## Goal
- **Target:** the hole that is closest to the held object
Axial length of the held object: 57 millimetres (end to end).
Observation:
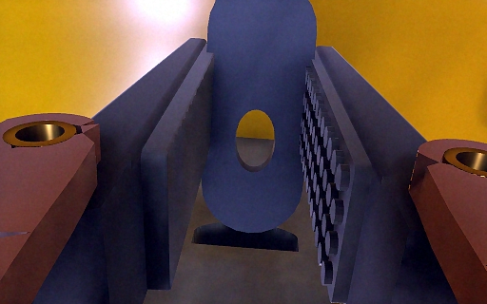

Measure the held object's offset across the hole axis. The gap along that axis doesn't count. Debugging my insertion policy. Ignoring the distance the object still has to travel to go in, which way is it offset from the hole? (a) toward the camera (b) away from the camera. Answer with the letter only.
a
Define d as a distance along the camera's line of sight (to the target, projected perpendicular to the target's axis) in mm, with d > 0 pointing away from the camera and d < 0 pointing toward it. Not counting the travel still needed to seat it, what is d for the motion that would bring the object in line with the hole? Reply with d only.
9.4
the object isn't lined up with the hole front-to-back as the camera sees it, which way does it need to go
back, away from the camera
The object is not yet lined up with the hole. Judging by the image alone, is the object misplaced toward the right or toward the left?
Toward the right
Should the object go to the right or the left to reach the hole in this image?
The left
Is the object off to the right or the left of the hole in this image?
The right
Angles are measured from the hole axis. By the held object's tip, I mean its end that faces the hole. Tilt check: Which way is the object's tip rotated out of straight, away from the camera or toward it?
The tip is rotated 18° toward the camera.
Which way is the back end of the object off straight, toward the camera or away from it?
Away from the camera, by 18°.
